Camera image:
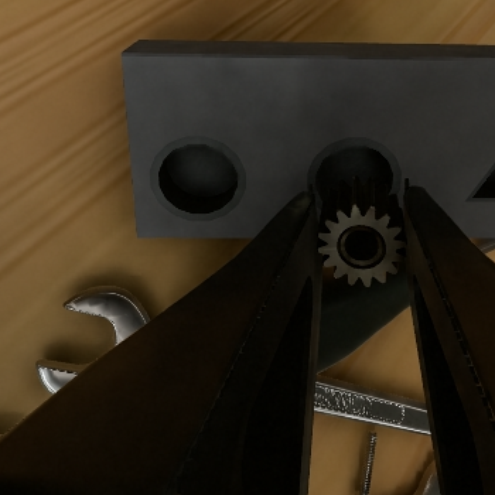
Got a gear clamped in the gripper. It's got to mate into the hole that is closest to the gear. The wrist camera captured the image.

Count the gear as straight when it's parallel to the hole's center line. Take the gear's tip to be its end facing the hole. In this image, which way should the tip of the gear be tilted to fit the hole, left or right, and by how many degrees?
Left, 7 degrees

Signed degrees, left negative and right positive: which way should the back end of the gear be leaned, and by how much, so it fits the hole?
+7°

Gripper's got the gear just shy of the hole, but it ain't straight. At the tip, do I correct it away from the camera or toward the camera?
Toward
